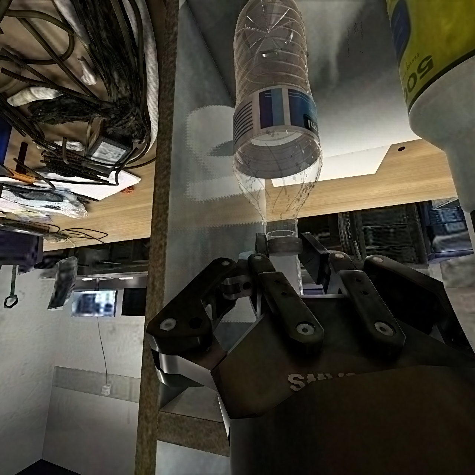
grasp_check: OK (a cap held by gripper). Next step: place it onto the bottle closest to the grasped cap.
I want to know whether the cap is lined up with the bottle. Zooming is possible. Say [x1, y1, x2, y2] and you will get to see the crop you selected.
[230, 180, 330, 280]
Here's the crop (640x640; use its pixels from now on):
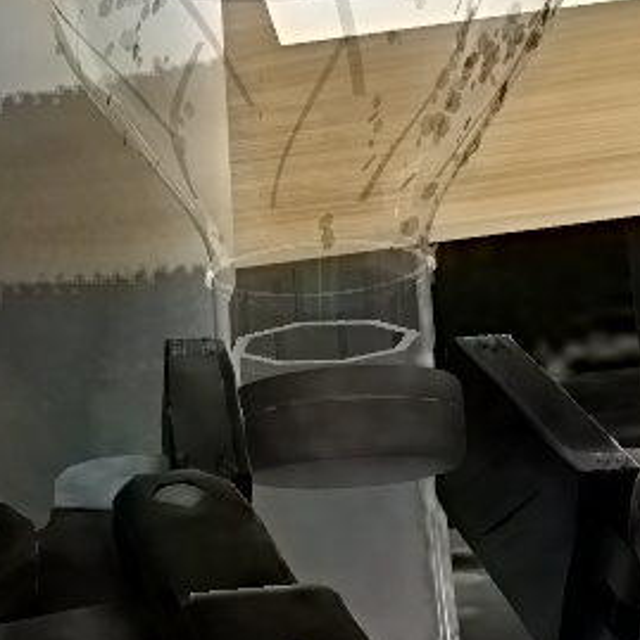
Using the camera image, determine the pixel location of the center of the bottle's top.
[323, 343]
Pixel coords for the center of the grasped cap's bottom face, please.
[341, 391]
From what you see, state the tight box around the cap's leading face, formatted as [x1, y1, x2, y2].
[226, 363, 461, 414]
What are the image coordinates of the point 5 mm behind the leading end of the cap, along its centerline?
[345, 433]
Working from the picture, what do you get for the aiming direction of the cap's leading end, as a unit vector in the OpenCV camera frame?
[-0.03, -0.97, 0.24]
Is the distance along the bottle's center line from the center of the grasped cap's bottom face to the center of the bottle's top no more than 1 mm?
No
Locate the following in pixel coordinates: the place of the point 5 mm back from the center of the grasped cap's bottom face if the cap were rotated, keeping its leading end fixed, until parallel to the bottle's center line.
[344, 434]
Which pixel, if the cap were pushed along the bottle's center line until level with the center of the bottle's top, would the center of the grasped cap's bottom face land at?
[339, 354]
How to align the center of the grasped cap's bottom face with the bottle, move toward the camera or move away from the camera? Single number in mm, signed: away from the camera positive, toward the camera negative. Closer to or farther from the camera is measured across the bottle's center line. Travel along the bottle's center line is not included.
-6
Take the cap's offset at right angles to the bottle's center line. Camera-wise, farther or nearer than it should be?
Farther
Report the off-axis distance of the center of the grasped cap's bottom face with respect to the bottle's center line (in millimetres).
6 mm
